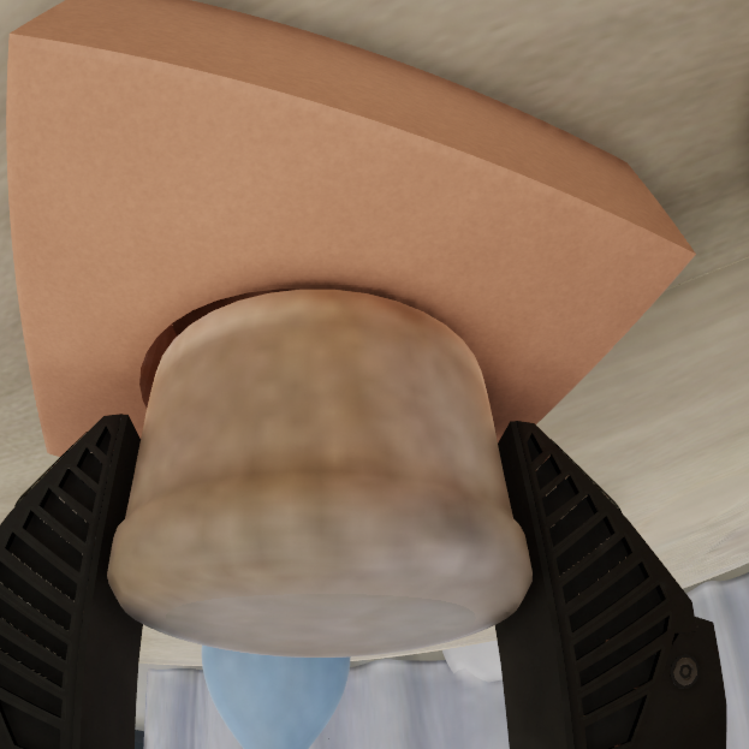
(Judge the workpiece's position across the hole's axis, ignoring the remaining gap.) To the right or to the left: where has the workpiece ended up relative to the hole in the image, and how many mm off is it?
To the right, 3.2 mm
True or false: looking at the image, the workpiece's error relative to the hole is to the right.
True
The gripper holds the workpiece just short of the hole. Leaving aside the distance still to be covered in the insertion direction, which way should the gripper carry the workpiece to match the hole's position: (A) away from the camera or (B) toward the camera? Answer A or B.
A
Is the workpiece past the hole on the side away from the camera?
No
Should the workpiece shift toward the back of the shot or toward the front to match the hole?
Toward the back
